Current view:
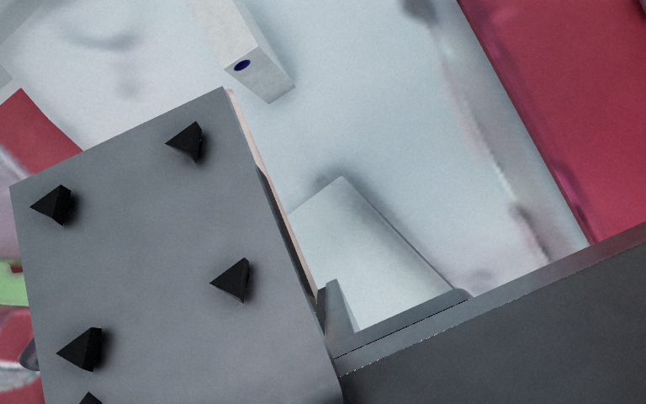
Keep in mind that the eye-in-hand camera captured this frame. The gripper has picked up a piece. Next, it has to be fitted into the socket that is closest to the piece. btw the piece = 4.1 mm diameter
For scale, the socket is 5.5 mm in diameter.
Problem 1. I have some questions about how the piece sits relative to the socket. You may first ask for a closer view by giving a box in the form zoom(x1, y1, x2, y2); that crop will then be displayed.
zoom(150, 50, 280, 180)
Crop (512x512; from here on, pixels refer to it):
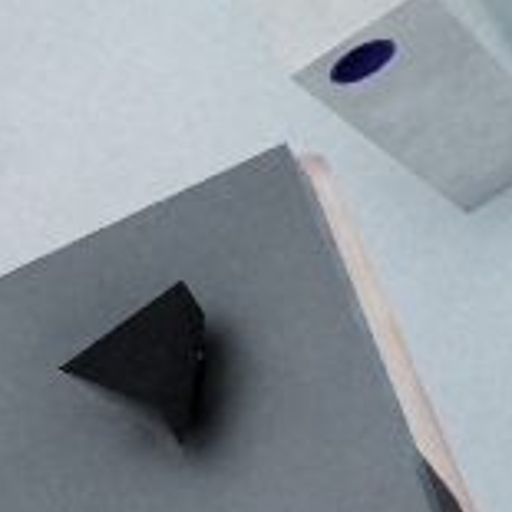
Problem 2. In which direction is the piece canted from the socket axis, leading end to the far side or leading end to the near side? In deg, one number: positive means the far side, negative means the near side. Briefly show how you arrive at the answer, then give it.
If it were straight, the piece would be seen about 67° from end-on
It's seen about 62° from end-on
Its tail end leans 67 - 62 = 5° to the near side, so its leading end points to the far side
Final answer: 5
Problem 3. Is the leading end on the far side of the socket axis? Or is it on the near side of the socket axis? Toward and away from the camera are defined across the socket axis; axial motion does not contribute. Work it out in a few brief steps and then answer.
Leading end at (301, 164), socket at (362, 61)
Gap along the axis ≈ 6.5 mm
Pushed straight in, it lands at (267, 101)
Its miss has a component of 10.8 px to the near side
Scale that way ≈ 4.9 px/mm
Offset = 10.8 / 4.9 = 2.2 mm
Final answer: Near side
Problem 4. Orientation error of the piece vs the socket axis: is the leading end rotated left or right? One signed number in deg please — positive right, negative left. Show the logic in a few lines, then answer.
Leading end at (301, 164)
20 mm back along its center line: (385, 360)
If it were straight, that would be at (410, 357)
The difference has a component of 22.2 px left
At about 11.59 px/mm, that's 22.2 / 11.59 = 1.9 mm
Its tail end leans asin(1.9 / 20) = 5° that way, so its leading end points right
Final answer: 5
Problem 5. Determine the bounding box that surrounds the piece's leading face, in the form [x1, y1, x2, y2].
[279, 150, 324, 177]
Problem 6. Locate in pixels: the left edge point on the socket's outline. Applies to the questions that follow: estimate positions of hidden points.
(335, 76)
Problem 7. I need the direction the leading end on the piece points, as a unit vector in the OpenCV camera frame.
[-0.40, -0.89, 0.21]
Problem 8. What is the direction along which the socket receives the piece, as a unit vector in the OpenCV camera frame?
[-0.49, -0.86, 0.10]
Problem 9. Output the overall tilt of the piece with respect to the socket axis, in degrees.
8°
